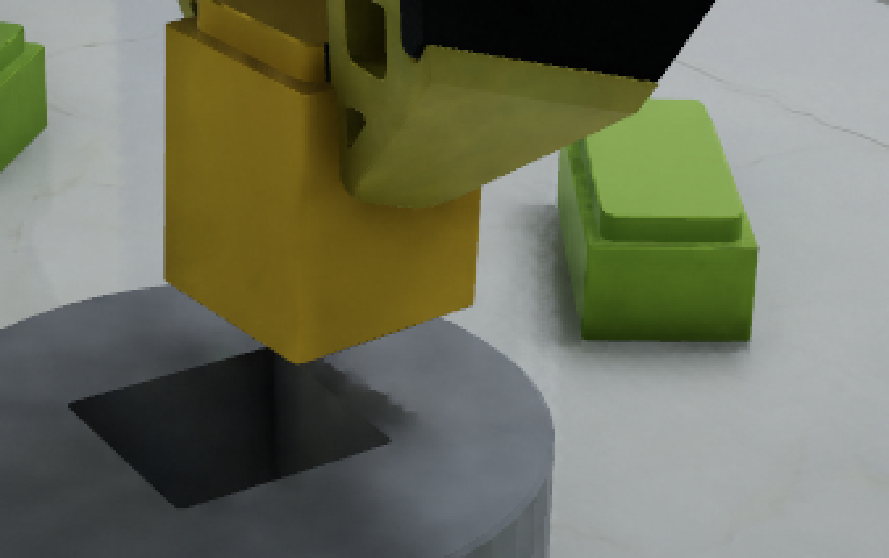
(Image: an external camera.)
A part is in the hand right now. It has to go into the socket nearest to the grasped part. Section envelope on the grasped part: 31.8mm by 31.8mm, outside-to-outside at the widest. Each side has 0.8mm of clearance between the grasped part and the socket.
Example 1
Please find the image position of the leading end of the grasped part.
x=319, y=292
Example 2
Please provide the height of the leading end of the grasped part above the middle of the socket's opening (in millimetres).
15.4 mm
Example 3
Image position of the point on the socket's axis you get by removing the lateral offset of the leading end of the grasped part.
x=227, y=323
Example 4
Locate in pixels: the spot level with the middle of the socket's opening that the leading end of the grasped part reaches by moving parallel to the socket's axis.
x=318, y=388
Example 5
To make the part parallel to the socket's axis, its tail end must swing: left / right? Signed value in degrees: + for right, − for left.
-1
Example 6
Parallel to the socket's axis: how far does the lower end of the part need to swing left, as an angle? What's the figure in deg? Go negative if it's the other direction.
-1
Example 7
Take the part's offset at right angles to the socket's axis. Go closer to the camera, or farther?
Closer.
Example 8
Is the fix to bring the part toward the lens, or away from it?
Toward the lens, 9.4 mm.
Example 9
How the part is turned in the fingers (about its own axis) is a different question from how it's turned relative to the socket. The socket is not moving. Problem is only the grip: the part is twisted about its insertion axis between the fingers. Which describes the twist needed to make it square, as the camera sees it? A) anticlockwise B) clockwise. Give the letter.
B
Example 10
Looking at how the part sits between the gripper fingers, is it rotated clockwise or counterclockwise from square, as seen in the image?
Counterclockwise
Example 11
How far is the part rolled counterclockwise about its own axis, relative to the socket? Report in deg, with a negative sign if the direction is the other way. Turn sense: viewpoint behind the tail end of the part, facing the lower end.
6
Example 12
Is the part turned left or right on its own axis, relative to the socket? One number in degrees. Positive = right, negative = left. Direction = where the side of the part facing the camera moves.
6
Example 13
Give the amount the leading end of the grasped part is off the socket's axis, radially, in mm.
15.8 mm
